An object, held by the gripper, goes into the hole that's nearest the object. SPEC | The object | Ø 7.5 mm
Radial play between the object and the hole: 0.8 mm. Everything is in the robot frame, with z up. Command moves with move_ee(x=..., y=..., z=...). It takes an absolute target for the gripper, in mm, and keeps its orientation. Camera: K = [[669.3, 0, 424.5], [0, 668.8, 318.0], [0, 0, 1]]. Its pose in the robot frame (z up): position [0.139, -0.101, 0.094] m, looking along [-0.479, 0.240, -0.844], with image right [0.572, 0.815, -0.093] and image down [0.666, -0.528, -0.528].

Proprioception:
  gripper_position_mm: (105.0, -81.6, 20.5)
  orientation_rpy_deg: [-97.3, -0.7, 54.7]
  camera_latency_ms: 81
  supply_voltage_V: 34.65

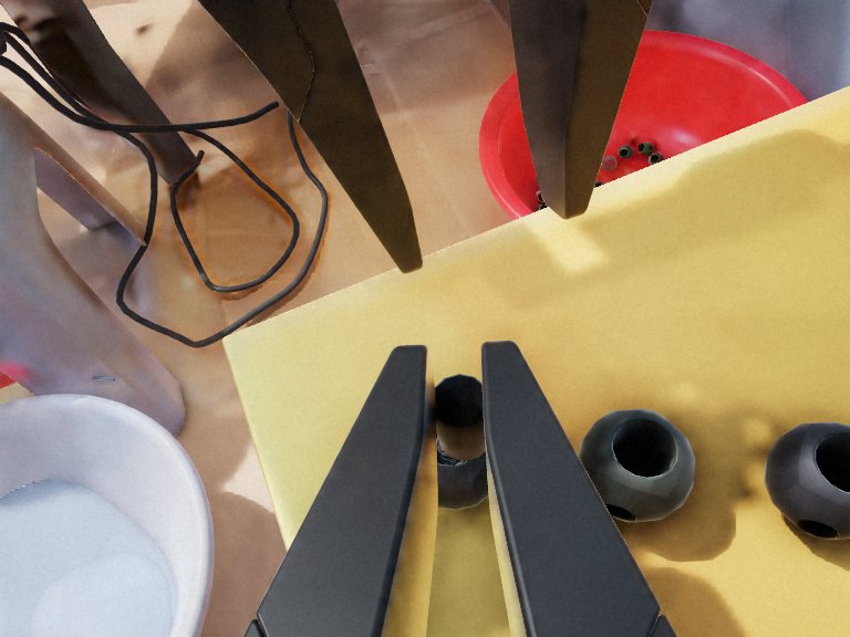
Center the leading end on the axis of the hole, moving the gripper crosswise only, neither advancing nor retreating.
move_ee(x=100.9, y=-81.8, z=20.5)
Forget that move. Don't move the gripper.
move_ee(x=105.0, y=-81.6, z=20.5)
